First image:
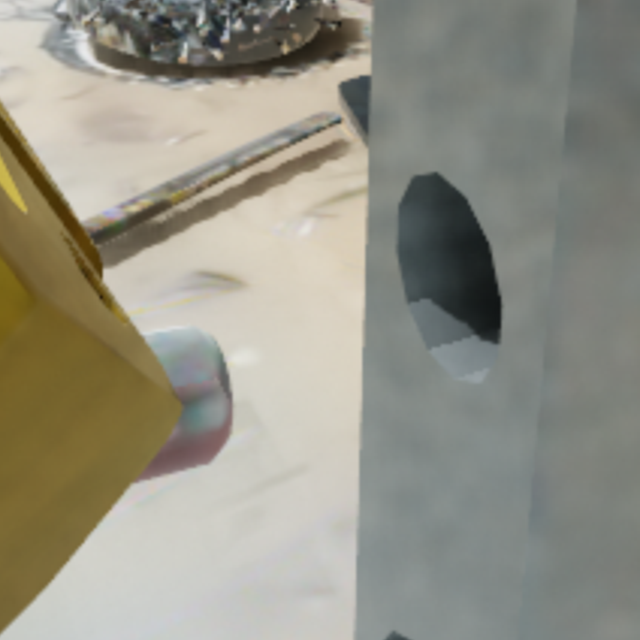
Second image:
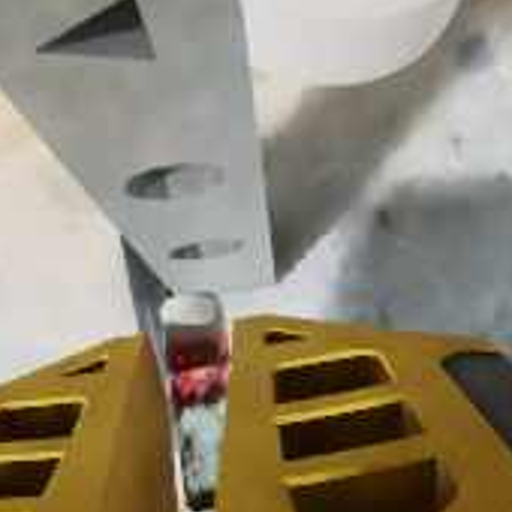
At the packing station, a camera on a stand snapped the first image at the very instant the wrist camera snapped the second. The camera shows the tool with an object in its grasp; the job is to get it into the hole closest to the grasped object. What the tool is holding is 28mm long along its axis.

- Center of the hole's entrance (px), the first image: [445, 277]
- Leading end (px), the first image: [213, 389]
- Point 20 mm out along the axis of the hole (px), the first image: [135, 362]
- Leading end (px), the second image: [191, 299]
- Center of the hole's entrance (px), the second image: [175, 182]
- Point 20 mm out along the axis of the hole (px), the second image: [196, 328]
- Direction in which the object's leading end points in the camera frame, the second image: [-0.12, -0.85, 0.52]
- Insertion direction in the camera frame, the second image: [-0.13, -0.89, 0.44]
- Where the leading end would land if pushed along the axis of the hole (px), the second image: [175, 191]
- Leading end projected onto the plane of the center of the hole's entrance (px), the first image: [439, 321]
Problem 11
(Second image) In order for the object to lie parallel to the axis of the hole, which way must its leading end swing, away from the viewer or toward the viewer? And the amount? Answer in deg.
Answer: 5.1 degrees toward
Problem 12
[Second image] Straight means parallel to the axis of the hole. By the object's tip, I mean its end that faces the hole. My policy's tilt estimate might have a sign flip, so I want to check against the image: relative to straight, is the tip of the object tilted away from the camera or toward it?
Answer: The tip is tilted away from the camera.
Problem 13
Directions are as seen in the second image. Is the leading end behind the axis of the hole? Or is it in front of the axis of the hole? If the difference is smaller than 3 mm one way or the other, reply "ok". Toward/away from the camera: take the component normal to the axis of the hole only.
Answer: Behind
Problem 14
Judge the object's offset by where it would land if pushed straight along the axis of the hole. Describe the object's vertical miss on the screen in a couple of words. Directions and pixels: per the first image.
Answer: Too far down
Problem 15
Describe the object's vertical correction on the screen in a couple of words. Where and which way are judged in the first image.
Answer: Move it up
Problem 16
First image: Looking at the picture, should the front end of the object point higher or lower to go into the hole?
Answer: higher
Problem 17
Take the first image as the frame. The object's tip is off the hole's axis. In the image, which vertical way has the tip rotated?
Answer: Down
